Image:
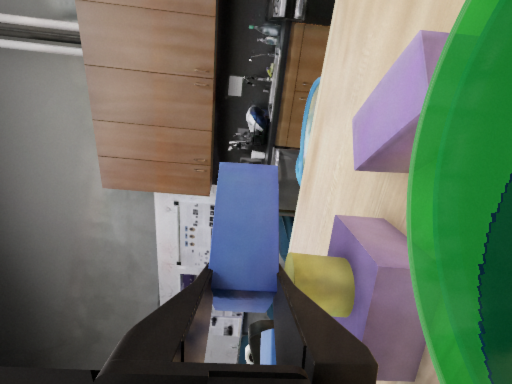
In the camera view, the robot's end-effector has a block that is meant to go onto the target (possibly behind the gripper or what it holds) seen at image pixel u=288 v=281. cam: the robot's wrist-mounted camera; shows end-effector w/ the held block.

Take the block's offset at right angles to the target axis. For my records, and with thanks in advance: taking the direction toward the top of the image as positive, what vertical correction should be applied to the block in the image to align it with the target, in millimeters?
-23 mm
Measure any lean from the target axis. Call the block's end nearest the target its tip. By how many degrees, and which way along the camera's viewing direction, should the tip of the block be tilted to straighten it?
1.6° away from the camera
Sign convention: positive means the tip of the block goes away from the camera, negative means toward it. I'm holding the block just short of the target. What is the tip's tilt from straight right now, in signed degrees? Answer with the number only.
-1.6
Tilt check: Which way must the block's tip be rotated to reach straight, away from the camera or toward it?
The tip must be rotated 1.6° away from the camera.
